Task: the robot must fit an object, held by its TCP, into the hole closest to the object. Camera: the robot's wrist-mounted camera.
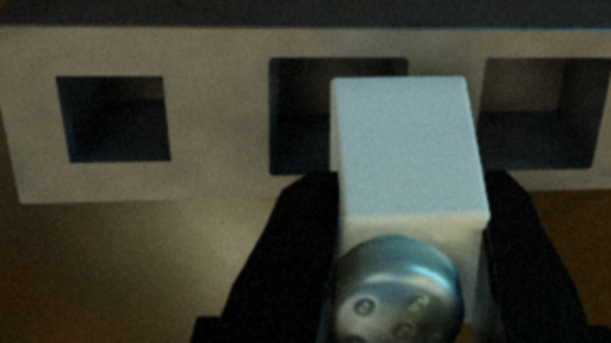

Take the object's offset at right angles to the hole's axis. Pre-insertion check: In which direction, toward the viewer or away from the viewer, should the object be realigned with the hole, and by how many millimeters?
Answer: Toward the viewer, 5.6 mm
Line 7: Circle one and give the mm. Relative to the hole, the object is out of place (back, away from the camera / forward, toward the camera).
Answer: Back, away from the camera, 5.6 mm
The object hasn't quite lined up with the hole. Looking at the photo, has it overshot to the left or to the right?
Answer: It has overshot to the right.
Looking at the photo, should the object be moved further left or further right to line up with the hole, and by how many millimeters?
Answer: Further left, 15.2 mm
